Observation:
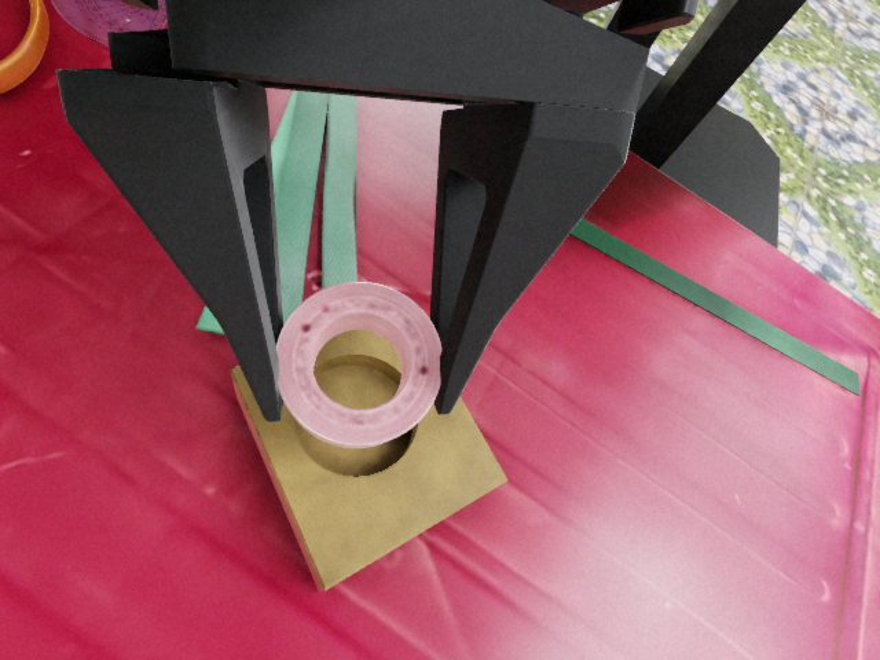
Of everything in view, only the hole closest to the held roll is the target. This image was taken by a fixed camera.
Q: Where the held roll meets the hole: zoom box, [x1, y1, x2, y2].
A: [170, 200, 490, 520]
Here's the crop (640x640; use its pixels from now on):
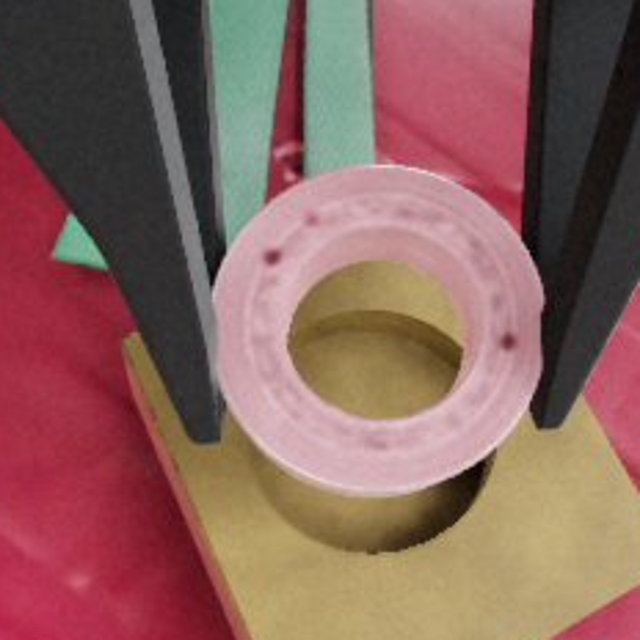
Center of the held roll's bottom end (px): (376, 344)
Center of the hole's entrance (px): (374, 424)
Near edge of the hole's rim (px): (331, 547)
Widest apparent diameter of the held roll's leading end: 303 px
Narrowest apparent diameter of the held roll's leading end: 293 px
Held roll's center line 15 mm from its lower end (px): (383, 323)
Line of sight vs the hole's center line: 19°
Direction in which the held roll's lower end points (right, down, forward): [-0.21, 0.26, 0.94]
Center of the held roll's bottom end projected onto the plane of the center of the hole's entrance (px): (352, 420)
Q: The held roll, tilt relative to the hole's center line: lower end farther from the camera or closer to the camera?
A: Farther
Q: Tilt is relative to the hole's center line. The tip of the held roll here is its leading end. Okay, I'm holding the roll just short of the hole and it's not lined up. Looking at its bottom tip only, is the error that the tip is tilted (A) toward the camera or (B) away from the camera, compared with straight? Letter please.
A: B
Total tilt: 13°
